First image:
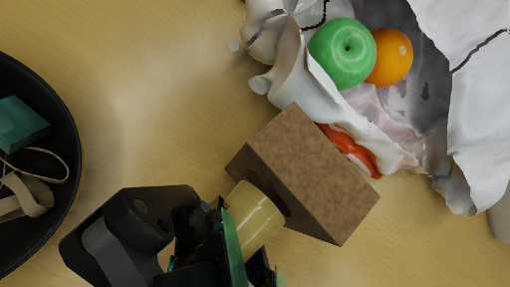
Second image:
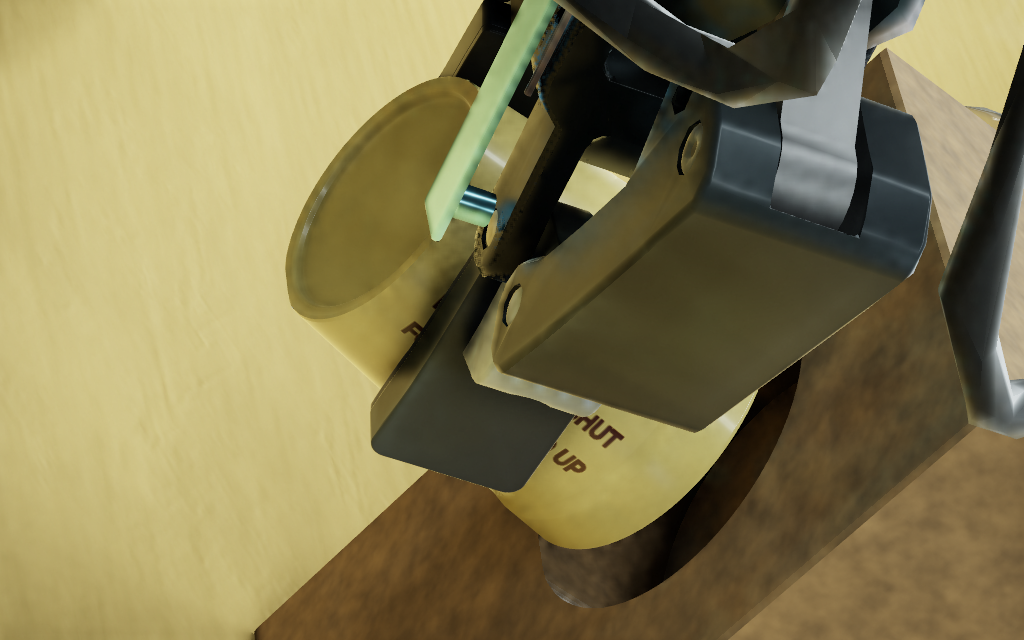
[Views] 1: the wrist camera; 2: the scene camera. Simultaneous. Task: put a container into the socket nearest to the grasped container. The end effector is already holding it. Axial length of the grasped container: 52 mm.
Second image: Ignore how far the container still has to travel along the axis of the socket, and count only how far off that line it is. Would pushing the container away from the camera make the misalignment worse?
No
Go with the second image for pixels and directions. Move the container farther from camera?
Yes
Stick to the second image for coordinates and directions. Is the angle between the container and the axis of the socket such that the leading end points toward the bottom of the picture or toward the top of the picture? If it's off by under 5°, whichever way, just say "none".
none
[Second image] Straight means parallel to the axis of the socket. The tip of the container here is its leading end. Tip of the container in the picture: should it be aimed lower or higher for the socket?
higher
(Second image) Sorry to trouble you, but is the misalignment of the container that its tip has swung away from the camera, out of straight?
Yes
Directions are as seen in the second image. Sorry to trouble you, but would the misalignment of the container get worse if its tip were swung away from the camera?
Yes
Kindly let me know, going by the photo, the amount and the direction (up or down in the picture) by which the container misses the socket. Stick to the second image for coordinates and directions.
Up, 2.9 mm
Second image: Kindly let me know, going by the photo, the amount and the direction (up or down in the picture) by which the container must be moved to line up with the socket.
Down, 2.9 mm
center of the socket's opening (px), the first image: (266, 192)
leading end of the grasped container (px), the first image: (262, 201)
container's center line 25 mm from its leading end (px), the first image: (238, 227)
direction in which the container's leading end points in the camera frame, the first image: [0.68, -0.64, 0.35]
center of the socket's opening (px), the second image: (666, 439)
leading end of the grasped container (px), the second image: (647, 401)
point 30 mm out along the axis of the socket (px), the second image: (506, 333)
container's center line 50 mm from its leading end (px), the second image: (386, 210)
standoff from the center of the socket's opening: 8.0 mm
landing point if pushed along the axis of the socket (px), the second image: (689, 429)
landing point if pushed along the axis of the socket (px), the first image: (269, 194)
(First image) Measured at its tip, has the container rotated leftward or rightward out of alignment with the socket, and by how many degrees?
Leftward, 2°
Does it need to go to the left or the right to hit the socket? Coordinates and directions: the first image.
left
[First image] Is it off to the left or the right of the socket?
right
